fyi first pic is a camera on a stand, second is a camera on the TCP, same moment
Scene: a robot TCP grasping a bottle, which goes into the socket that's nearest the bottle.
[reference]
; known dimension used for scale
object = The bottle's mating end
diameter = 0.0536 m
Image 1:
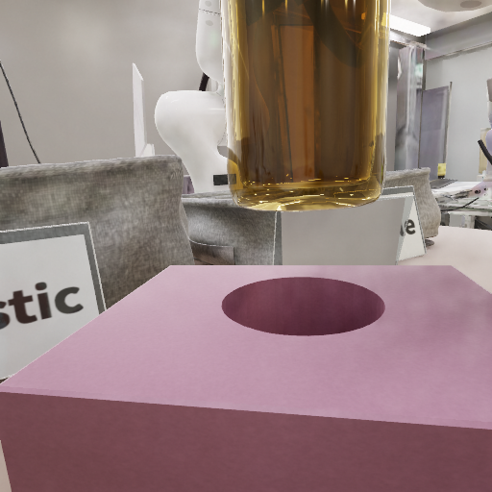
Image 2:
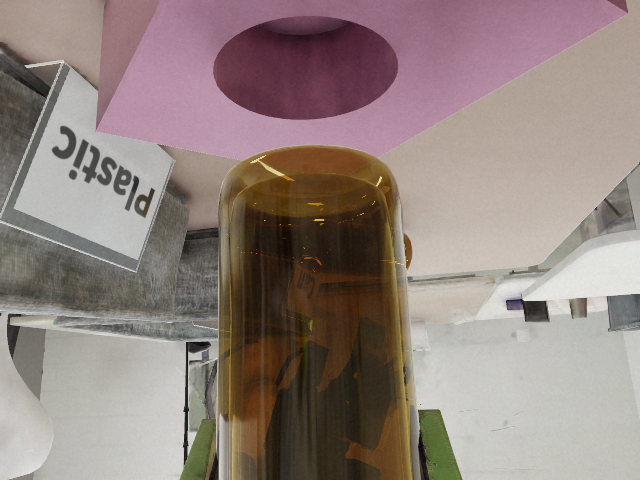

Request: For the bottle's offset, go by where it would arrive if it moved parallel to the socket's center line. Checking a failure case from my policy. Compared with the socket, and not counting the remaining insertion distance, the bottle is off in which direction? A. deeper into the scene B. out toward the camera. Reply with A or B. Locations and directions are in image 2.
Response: B
